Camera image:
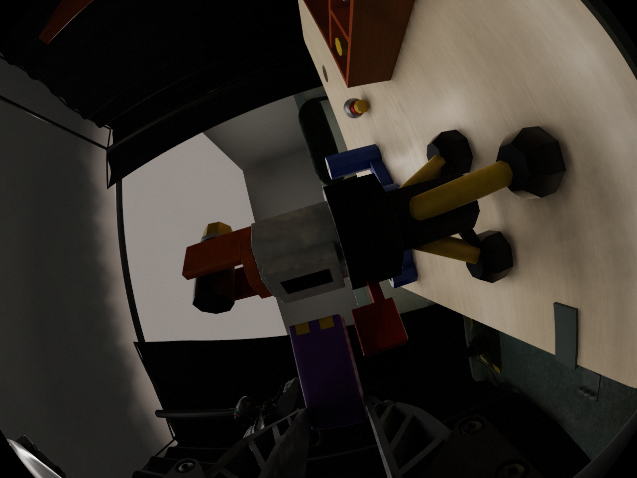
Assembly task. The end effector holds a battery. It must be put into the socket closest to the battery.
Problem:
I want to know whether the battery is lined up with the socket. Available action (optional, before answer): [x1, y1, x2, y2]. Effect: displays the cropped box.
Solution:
[180, 218, 440, 478]
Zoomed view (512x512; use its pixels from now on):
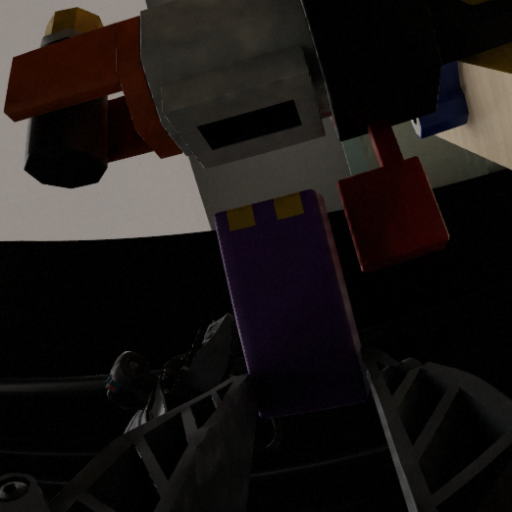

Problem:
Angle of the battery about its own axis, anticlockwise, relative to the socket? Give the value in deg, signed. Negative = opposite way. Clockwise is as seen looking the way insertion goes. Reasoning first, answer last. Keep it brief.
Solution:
Across its leading end, its midline runs from (220, 214) to (318, 189)
Matched to the socket, that would run from (218, 214) to (319, 190)
So it's rolled about 5° anticlockwise
Answer: 5

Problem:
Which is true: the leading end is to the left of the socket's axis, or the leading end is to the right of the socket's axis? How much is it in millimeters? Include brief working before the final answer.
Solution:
Leading end at (268, 202), socket at (250, 126)
Gap along the axis ≈ 22.7 mm
Pushed straight in, it lands at (251, 122)
Its miss has a component of 1.4 px to the right
Scale that way ≈ 3.91 px/mm
Offset = 1.4 / 3.91 = 0.4 mm
Answer: Right, 0.4 mm

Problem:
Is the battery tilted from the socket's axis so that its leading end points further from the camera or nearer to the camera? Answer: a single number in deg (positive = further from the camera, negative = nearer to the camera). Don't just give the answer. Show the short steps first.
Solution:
If it were straight, the battery would be seen about 67° from end-on
It's seen about 82° from end-on
Its back end leans 82 - 67 = 15° further from the camera, so its leading end points nearer to the camera
Answer: -15

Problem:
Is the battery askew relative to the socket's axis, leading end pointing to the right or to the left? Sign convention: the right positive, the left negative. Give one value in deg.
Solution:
-1

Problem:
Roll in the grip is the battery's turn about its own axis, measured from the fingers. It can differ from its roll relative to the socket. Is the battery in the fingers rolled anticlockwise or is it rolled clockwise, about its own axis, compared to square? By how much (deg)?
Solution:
Anticlockwise, 5°

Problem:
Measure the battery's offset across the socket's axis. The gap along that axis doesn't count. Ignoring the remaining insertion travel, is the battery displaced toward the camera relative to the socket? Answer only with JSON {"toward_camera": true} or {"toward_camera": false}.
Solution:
{"toward_camera": true}

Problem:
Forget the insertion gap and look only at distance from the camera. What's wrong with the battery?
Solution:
Too close to the camera.

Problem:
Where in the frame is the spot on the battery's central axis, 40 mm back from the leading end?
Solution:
(308, 369)

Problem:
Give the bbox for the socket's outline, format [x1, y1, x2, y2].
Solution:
[195, 98, 302, 150]

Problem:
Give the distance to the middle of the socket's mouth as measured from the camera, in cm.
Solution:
13.0 cm

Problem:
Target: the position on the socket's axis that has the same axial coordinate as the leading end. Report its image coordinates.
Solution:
(267, 206)
